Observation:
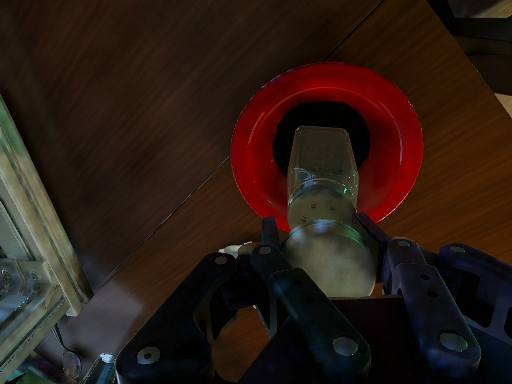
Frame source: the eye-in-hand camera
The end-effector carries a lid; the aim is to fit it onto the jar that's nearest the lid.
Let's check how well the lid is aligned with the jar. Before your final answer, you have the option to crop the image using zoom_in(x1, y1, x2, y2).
zoom_in(260, 160, 430, 330)
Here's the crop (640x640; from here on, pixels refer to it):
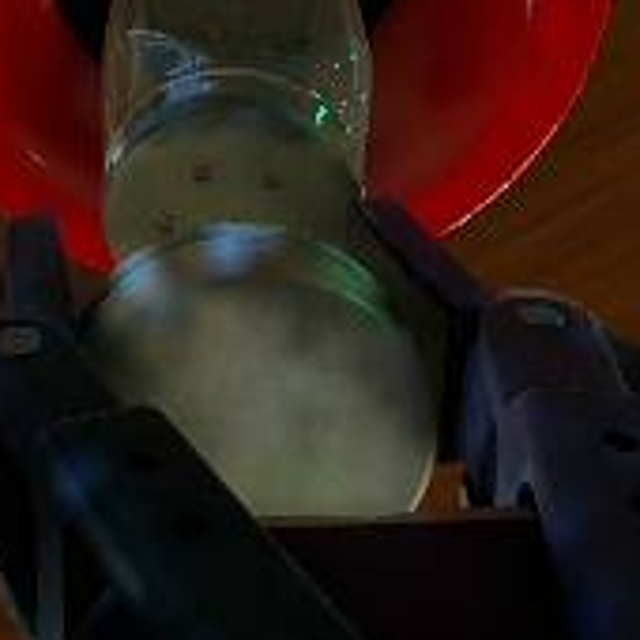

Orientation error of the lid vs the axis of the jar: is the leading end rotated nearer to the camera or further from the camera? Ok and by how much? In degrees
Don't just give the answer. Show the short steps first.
Leading end at (240, 387)
10 mm back along its center line: (258, 432)
If it were straight, that would be at (243, 443)
The difference has a component of 9.3 px nearer to the camera
At about 6.14 px/mm, that's 9.3 / 6.14 = 1.5 mm
Its tail end leans asin(1.5 / 10) = 9° that way, so its leading end points further from the camera
So: 9 deg further

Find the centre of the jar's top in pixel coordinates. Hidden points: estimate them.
(232, 228)

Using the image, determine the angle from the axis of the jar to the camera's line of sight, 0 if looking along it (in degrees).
34

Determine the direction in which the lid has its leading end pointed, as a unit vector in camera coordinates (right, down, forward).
[0.00, -0.32, 0.95]

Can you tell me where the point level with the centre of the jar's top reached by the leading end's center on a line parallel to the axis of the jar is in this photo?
(230, 229)

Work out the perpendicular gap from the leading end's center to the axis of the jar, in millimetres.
0.3
